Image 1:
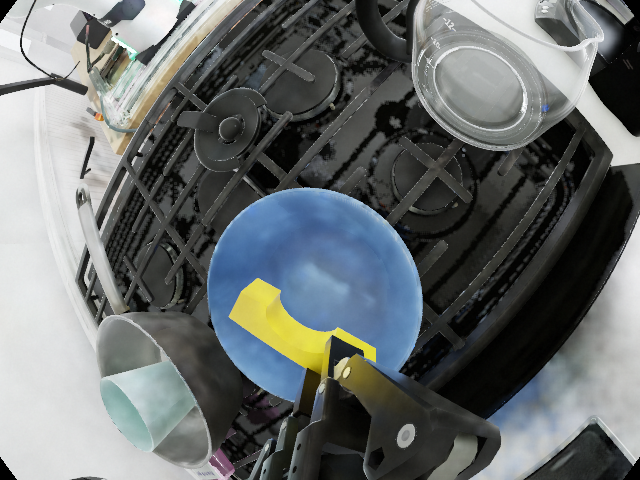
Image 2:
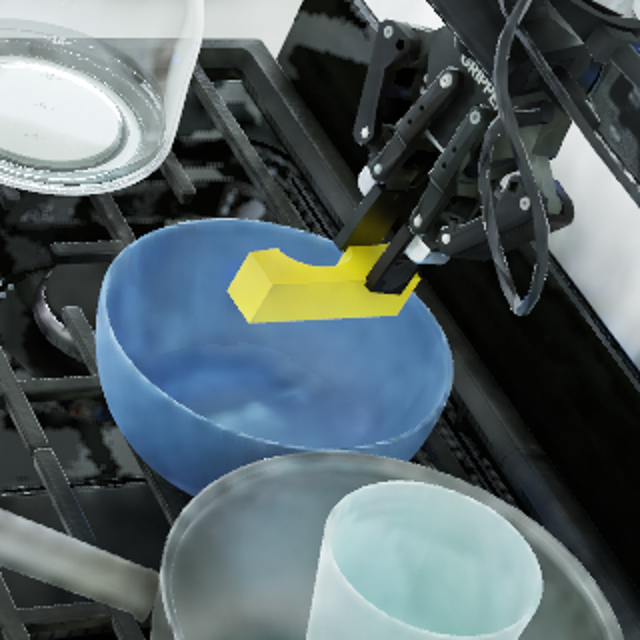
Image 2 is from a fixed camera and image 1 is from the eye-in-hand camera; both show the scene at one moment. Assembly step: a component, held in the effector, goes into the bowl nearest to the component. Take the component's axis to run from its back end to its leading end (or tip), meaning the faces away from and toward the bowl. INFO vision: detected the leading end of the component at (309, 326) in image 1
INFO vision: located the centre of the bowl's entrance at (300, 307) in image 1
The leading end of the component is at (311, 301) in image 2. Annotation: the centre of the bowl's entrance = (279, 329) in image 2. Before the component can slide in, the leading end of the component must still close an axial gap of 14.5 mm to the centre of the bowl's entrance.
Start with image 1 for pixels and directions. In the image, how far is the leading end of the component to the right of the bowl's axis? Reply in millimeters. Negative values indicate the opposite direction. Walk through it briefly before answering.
Leading end at (309, 326), bowl at (300, 307)
Gap along the axis ≈ 14.5 mm
Pushed straight in, it lands at (315, 319)
Its miss has a component of 14.6 px to the right
Scale that way ≈ 1.36 px/mm
Offset = 14.6 / 1.36 = 10.7 mm
=> 10.7
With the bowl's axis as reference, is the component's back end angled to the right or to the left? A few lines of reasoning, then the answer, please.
Leading end at (309, 326)
20 mm back along its center line: (301, 342)
If it were straight, that would be at (298, 336)
The difference has a component of 2.0 px to the right
At about 1.63 px/mm, that's 2.0 / 1.63 = 1.2 mm
Its back end leans asin(1.2 / 20) = 3° that way, so its leading end points to the left
=> right
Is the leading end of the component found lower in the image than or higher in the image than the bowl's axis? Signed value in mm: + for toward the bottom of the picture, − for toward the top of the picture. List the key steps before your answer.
Leading end at (309, 326), bowl at (300, 307)
Gap along the axis ≈ 14.5 mm
Pushed straight in, it lands at (315, 319)
Its miss has a component of 10.9 px toward the bottom of the picture
Scale that way ≈ 1.34 px/mm
Offset = 10.9 / 1.34 = 8.1 mm
=> 8.1
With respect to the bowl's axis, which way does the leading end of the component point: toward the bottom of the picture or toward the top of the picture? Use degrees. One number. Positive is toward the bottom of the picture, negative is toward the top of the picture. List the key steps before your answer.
Leading end at (309, 326)
20 mm back along its center line: (301, 342)
If it were straight, that would be at (298, 336)
The difference has a component of 5.5 px toward the bottom of the picture
At about 1.55 px/mm, that's 5.5 / 1.55 = 3.5 mm
Its back end leans asin(3.5 / 20) = 10° that way, so its leading end points toward the top of the picture
=> -10
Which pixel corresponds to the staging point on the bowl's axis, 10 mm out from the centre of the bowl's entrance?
(295, 311)
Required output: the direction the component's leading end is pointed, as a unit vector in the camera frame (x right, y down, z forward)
[0.20, -0.19, 0.96]
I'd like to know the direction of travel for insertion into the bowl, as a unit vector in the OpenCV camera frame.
[0.26, -0.02, 0.97]
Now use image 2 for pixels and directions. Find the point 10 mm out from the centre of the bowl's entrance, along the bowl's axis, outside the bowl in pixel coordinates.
(284, 312)
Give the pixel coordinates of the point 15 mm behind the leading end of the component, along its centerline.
(325, 278)
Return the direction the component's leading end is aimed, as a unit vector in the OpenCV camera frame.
[-0.43, 0.72, 0.55]
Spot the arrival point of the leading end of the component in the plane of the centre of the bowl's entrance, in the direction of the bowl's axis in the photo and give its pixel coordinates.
(303, 326)
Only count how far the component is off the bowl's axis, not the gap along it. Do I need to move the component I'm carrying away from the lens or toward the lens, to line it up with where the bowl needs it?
I need to move it toward the lens.
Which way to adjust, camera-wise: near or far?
Near.
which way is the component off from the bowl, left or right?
right
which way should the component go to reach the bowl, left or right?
left
